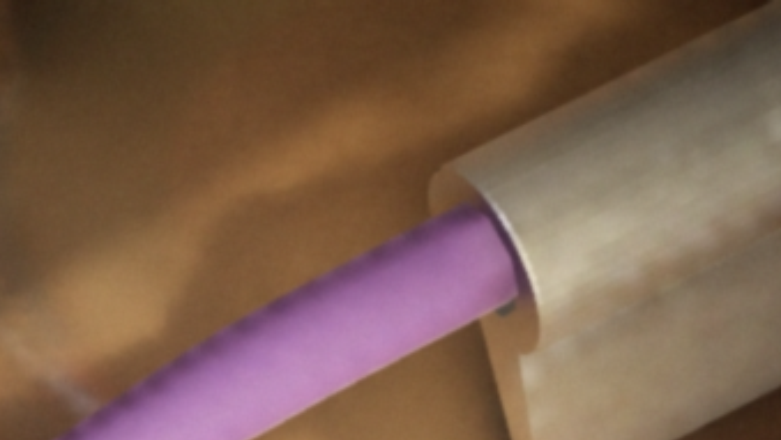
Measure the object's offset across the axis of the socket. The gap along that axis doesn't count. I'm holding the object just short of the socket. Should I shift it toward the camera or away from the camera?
I should shift it away from the camera.

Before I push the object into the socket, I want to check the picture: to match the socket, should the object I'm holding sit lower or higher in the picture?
lower

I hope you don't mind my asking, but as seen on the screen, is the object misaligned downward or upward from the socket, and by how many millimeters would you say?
Upward, 1 mm

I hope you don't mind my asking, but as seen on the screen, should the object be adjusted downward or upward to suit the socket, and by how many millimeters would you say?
Downward, 1 mm
